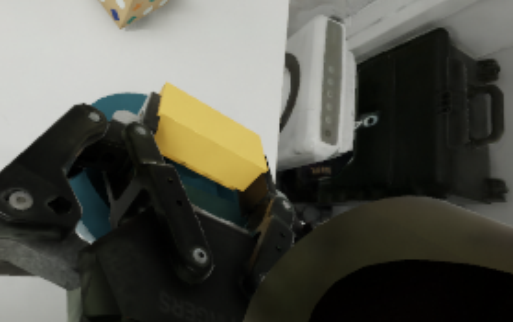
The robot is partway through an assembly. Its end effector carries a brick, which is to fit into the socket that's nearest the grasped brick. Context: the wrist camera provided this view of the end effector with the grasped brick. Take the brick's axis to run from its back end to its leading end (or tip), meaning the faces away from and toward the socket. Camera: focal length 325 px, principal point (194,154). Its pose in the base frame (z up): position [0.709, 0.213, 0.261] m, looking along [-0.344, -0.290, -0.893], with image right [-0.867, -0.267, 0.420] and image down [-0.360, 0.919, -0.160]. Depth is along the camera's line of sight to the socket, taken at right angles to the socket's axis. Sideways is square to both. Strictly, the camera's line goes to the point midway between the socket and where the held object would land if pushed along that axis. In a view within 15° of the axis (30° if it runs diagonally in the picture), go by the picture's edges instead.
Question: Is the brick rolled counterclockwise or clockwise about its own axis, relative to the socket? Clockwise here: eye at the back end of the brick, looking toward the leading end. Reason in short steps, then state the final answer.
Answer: Across its leading end, its midline runs from (146,131) to (234,176)
Matched to the socket, that would run from (145,134) to (233,172)
So it's rolled about 6° clockwise
Answer: clockwise
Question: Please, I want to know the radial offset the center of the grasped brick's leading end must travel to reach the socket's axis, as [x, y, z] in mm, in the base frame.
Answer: [0.4, 1.2, 0.9]
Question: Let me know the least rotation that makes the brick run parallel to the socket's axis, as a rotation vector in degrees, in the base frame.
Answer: [1, 0, 0]
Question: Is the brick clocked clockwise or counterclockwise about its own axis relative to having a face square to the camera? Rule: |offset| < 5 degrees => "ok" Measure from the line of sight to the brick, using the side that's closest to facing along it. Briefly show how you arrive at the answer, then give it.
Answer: Across its leading end, its midline runs from (146,131) to (234,176)
Square to the camera, that would run from (152,122) to (232,187)
So it's rolled about 21° counterclockwise
Answer: counterclockwise
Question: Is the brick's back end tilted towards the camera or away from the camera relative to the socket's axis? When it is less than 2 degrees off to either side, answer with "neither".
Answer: neither
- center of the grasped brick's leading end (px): (192,154)
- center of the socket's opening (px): (185,164)
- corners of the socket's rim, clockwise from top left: (135,124), (227,164), (235,203), (130,163)
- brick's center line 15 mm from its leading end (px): (207,136)
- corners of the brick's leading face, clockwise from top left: (149,117), (232,162), (235,192), (142,145)
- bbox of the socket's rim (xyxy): [130, 124, 235, 203]
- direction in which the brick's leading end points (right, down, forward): [-0.53, 0.65, 0.54]
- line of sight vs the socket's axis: 56 degrees
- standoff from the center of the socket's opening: 6.7 mm
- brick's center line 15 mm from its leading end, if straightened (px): (206,136)
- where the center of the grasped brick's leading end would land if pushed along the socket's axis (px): (186,162)
